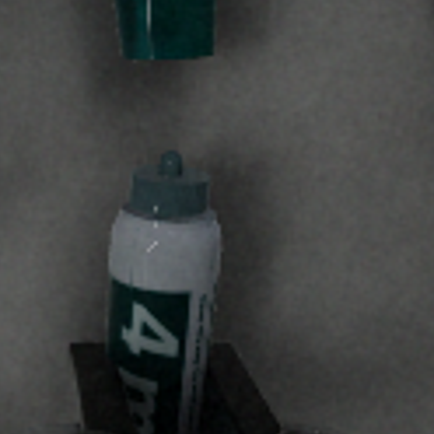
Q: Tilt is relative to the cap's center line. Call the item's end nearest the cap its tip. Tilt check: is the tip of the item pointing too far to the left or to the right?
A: right
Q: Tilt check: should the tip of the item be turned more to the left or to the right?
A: left
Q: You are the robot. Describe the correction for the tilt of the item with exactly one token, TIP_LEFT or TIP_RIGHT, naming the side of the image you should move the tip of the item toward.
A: TIP_LEFT
